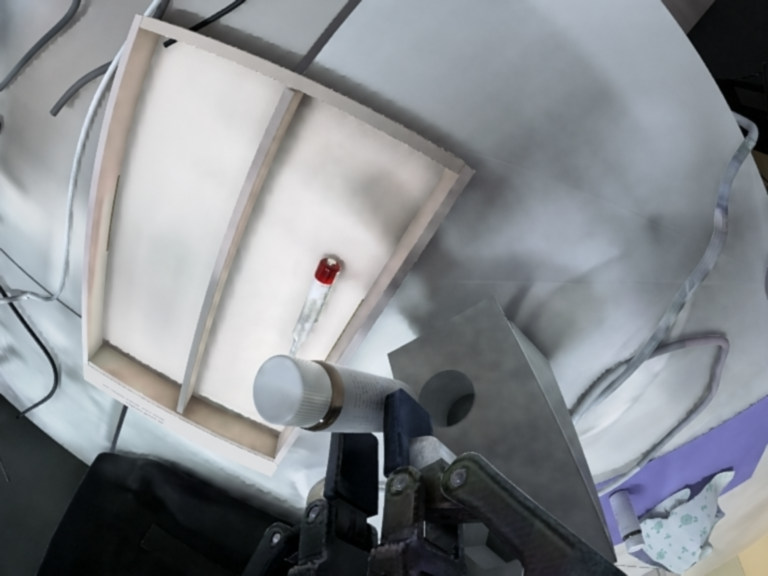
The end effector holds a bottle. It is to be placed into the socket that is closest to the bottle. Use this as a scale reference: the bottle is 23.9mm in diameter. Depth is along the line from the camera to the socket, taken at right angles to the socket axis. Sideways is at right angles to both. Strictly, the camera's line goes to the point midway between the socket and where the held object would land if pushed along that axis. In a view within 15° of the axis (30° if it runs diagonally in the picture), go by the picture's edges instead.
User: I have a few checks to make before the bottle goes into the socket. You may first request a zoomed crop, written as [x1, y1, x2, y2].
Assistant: [200, 250, 520, 570]
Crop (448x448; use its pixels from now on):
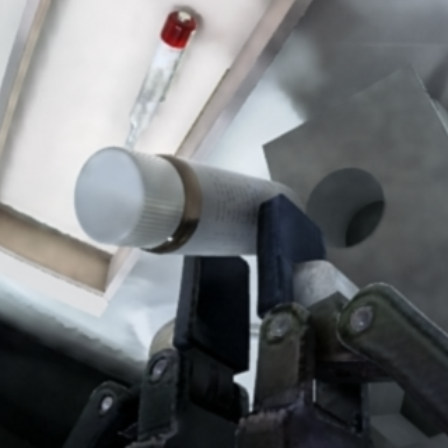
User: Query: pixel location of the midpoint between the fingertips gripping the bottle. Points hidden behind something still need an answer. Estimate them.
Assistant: (252, 234)
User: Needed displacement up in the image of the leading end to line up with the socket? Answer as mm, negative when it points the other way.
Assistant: +16.5
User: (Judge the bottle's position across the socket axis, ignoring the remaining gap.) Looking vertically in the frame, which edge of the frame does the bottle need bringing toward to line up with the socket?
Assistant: The top edge
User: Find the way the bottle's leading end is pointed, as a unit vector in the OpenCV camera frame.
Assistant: [0.48, 0.31, 0.82]
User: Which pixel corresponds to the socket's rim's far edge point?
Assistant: (314, 188)
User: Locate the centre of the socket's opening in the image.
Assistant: (343, 207)
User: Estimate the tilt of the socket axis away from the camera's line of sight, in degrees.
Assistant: 30°
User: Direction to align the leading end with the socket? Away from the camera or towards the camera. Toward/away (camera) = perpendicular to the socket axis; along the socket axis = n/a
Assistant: towards
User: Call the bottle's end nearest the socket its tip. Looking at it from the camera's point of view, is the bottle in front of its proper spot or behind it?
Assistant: behind
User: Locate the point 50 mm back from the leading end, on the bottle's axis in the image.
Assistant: (181, 207)
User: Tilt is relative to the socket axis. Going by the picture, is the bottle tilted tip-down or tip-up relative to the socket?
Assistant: tip-up
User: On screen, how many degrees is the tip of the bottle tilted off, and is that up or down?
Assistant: 10°, up
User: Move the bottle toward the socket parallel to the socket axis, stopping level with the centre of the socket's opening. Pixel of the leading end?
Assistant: (297, 233)
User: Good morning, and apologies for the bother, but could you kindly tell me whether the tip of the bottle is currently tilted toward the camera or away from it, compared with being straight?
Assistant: Away
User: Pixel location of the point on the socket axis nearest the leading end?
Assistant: (323, 190)
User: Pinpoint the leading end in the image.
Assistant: (273, 218)
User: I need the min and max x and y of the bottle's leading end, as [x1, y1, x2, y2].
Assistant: [242, 183, 306, 254]
